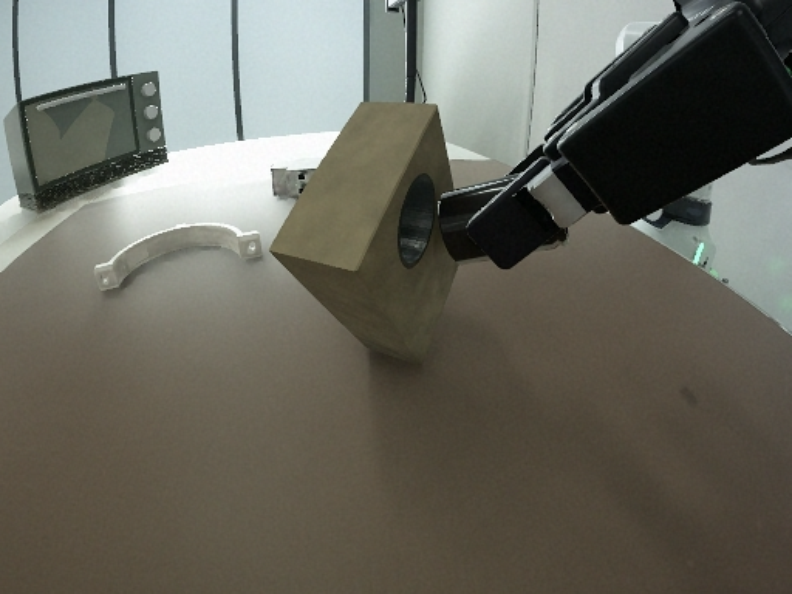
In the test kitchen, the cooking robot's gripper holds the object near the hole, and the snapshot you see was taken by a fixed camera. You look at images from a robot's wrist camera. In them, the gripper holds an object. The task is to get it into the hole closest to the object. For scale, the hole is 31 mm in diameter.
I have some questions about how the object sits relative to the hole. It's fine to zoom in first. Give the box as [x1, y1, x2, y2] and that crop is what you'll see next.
[320, 130, 490, 300]
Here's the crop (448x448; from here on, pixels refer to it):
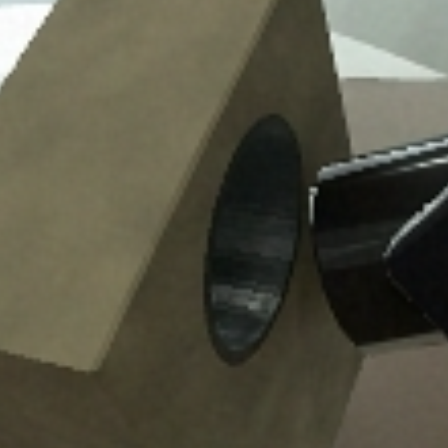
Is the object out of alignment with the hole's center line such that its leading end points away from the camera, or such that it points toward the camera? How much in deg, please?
away, 7°
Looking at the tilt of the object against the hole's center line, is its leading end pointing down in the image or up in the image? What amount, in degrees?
down, 23°
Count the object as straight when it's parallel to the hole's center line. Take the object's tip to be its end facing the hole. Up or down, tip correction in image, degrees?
Up 23°
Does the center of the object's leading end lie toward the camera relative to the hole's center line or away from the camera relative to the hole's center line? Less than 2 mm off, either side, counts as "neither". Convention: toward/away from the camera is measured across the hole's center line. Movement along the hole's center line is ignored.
away
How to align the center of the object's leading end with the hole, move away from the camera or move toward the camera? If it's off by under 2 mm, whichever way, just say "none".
toward
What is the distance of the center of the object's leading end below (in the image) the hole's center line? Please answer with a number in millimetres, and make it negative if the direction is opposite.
0.2
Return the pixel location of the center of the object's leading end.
(350, 260)
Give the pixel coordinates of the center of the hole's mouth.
(258, 240)
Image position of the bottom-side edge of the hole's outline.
(238, 350)
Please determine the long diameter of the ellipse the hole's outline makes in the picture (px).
224 px
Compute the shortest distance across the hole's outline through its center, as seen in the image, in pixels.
79 px
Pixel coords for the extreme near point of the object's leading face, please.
(311, 257)
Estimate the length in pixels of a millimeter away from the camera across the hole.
2.5
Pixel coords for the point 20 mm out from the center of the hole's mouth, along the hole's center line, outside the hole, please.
(398, 268)
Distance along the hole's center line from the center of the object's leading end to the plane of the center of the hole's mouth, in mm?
8.5 mm
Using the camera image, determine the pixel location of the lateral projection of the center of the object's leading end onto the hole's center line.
(317, 251)
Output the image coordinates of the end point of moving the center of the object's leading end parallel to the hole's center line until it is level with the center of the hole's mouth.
(298, 250)
